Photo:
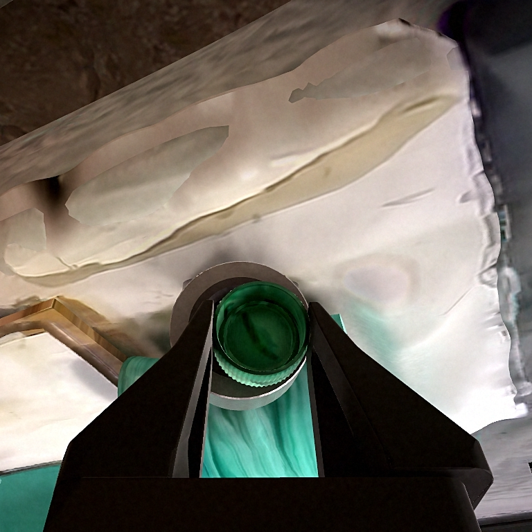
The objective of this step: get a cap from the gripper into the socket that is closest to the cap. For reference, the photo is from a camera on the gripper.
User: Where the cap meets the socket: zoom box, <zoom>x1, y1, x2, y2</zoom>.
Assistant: <zoom>160, 240, 400, 480</zoom>
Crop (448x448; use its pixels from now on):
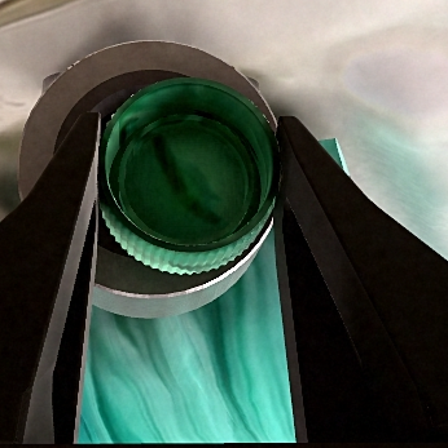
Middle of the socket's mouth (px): [152, 160]
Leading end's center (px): [184, 188]
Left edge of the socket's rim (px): [70, 151]
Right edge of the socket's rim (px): [234, 169]
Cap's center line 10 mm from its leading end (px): [187, 173]
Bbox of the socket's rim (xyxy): [69, 84, 234, 242]
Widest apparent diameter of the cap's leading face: 172 px
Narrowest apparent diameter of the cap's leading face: 166 px
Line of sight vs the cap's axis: 16°
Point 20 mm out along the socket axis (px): [154, 127]
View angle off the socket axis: 17°
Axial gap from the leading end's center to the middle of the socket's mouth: 13.4 mm
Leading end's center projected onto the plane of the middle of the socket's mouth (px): [181, 207]
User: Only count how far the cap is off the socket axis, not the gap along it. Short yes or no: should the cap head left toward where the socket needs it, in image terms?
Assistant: Yes
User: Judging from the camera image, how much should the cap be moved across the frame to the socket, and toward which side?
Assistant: 6.6 mm toward the left
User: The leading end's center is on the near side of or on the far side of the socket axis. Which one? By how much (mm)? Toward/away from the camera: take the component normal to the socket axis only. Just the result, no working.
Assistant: 8.9 mm to the near side
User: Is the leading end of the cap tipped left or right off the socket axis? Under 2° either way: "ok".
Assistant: ok
